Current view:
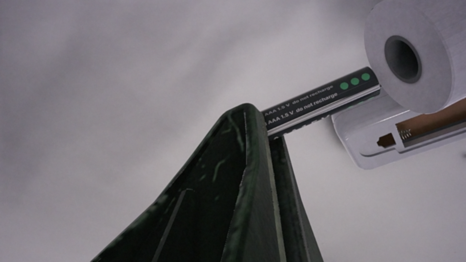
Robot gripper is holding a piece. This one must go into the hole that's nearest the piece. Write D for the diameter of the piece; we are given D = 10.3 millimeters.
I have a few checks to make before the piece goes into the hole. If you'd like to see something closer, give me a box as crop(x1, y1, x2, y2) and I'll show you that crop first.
crop(216, 0, 466, 250)
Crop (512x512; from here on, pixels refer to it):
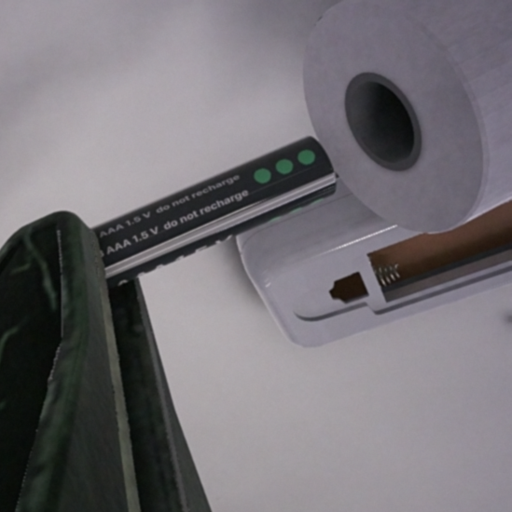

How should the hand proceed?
Tilt the piece's rear end 4° down in the image and 10° towards the camera, pivoting on its leading end. Move the piece 2 mm up in the image and 2 mm away from the camera. Then push it straight in.

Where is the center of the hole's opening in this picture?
x=380, y=122

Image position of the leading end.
x=322, y=164

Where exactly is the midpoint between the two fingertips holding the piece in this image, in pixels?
x=20, y=281

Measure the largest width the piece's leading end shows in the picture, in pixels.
66

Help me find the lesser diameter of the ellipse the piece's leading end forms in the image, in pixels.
23

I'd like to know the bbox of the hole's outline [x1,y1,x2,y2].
[350, 81, 414, 162]

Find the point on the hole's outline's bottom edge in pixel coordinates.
x=401, y=161

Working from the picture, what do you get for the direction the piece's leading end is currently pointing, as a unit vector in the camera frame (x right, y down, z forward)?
[0.92, -0.39, -0.08]

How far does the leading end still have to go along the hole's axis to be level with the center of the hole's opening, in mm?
13 mm

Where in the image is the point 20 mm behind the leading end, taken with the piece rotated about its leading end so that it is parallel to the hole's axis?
x=211, y=220

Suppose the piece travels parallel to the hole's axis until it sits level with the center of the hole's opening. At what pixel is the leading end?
x=393, y=128
